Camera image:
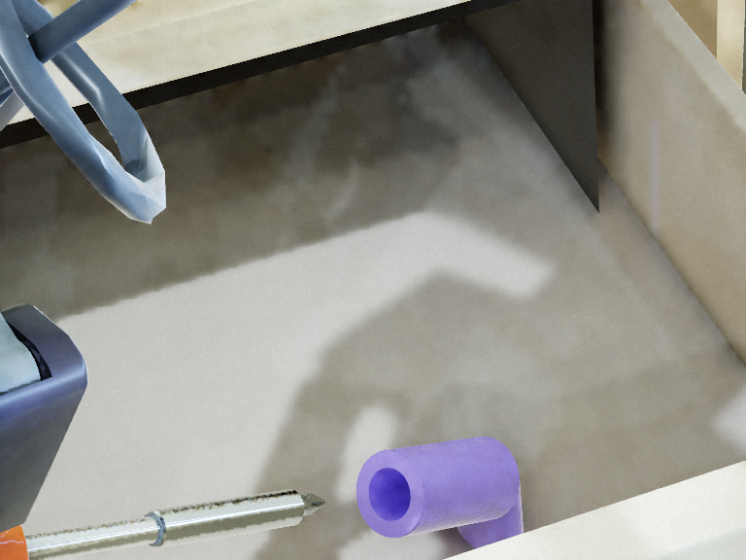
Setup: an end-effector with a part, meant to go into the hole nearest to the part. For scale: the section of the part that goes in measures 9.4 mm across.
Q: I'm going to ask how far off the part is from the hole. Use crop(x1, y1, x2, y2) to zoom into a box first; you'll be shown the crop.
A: crop(250, 340, 470, 560)
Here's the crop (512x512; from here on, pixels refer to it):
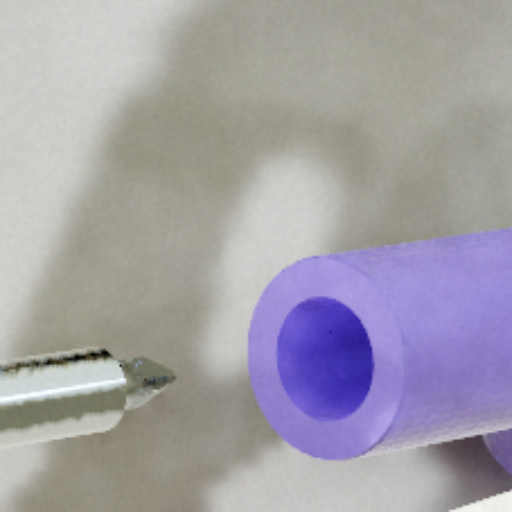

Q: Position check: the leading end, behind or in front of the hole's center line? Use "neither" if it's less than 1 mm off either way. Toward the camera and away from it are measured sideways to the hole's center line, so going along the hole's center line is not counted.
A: in front

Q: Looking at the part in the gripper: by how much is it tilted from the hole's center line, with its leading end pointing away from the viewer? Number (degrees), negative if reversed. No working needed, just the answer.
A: -7

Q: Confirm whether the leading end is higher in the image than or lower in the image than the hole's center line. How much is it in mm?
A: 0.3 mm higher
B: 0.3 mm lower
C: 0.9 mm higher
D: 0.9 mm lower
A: C

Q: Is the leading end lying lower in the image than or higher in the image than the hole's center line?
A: higher
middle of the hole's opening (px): (324, 359)
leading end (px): (173, 376)
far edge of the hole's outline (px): (277, 367)
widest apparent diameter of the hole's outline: 126 px
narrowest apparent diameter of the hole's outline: 96 px
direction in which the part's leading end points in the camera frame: [0.71, -0.05, 0.70]
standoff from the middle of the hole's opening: 29.2 mm
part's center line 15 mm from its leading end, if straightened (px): (86, 391)
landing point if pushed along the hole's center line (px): (333, 349)
